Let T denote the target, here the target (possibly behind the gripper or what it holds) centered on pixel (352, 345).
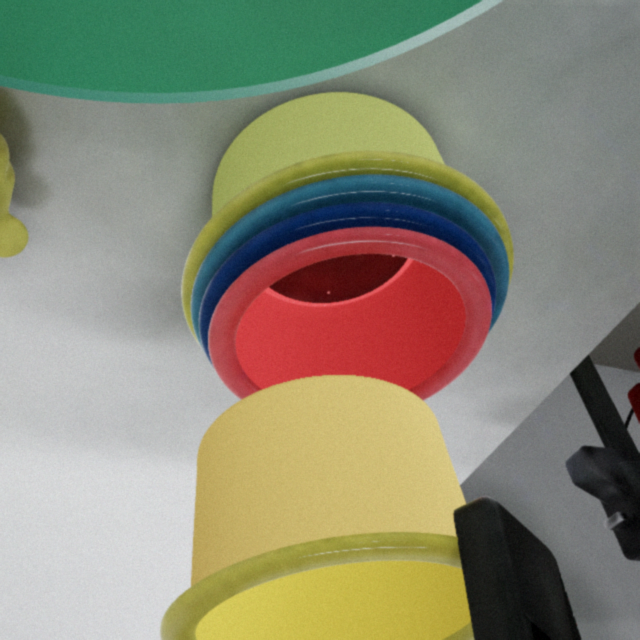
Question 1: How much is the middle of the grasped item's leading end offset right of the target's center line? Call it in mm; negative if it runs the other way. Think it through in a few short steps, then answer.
Leading end at (318, 443), target at (352, 345)
Gap along the axis ≈ 23.1 mm
Pushed straight in, it lands at (307, 364)
Its miss has a component of 48.0 px left
Scale that way ≈ 4.1 px/mm
Offset = 48.0 / 4.1 = 11.7 mm
Answer: -11.7
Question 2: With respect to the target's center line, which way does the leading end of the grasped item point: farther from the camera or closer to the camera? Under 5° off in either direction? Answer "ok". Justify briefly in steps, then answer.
If it were straight, the grasped item would be seen about 58° from end-on
It's seen about 57° from end-on
Its back end leans 58 - 57 = 1° closer to the camera, so its leading end points farther from the camera
Answer: ok
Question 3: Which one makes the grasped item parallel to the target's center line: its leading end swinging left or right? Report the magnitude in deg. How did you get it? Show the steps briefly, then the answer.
Leading end at (318, 443)
30 mm back along its center line: (337, 574)
If it were straight, that would be at (337, 575)
The difference has a component of 0.4 px right
At about 5.19 px/mm, that's 0.4 / 5.19 = 0.1 mm
Its back end leans asin(0.1 / 30) = 0° that way
Answer: 0°
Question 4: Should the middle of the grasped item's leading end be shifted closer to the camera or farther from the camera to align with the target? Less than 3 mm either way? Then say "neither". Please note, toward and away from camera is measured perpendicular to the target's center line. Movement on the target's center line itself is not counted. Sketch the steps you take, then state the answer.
Leading end at (318, 443), target at (352, 345)
Gap along the axis ≈ 23.1 mm
Pushed straight in, it lands at (307, 364)
Its miss has a component of 10.4 px farther from the camera
Scale that way ≈ 2.61 px/mm
Offset = 10.4 / 2.61 = 4.0 mm
Answer: Closer
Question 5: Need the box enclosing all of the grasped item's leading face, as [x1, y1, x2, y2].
[202, 369, 431, 502]
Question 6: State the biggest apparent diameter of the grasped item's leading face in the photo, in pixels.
231 px
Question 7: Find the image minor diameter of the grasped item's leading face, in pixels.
130 px
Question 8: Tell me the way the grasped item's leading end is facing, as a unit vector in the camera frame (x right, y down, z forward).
[-0.12, -0.71, 0.69]
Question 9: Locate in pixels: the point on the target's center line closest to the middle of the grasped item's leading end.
(369, 425)
